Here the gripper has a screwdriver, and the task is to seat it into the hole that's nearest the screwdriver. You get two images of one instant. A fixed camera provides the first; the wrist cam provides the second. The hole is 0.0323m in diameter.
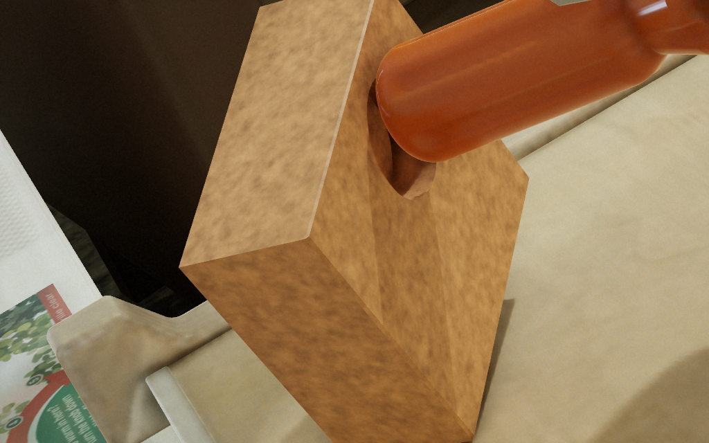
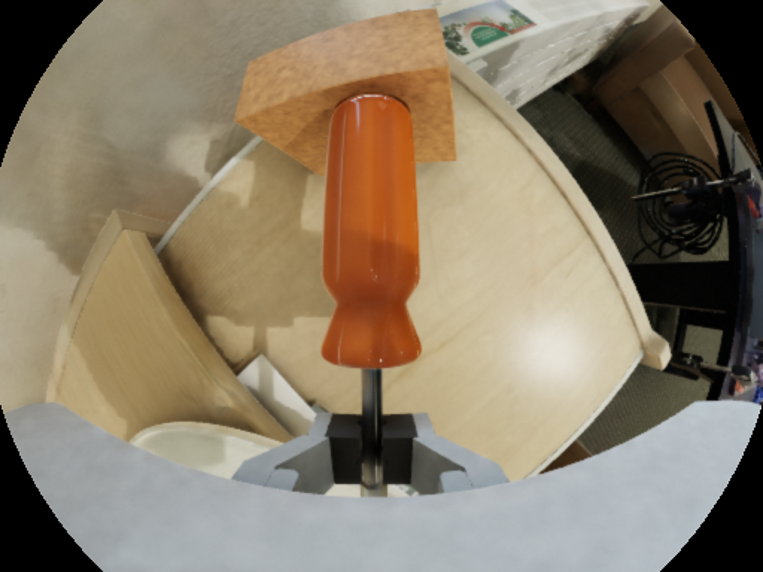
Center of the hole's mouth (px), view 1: (402,134)
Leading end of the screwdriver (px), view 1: (406,108)
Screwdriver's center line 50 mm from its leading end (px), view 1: (575,40)
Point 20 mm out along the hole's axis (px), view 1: (473,117)
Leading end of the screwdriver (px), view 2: (371,115)
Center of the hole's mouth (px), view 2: (371,115)
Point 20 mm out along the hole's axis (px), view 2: (371,157)
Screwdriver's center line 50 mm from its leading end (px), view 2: (370,238)
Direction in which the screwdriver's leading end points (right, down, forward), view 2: [-0.01, -0.99, 0.11]
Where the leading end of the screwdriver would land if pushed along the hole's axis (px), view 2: (371,107)
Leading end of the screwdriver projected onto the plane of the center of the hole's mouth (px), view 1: (391,112)
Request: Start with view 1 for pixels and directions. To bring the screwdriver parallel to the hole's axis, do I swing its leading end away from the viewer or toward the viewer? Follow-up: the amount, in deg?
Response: Toward, 4 deg
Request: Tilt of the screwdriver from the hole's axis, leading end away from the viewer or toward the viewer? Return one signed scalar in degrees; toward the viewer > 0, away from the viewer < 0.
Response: -4
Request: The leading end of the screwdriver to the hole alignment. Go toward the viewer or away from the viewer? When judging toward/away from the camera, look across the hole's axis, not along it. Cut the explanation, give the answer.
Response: Away
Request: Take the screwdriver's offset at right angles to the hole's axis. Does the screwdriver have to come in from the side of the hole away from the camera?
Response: No
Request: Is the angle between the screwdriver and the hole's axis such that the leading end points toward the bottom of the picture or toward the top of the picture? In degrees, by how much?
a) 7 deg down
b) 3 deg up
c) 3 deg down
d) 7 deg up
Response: a
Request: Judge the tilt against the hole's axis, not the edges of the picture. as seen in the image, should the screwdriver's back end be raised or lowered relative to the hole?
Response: it should be lowered.
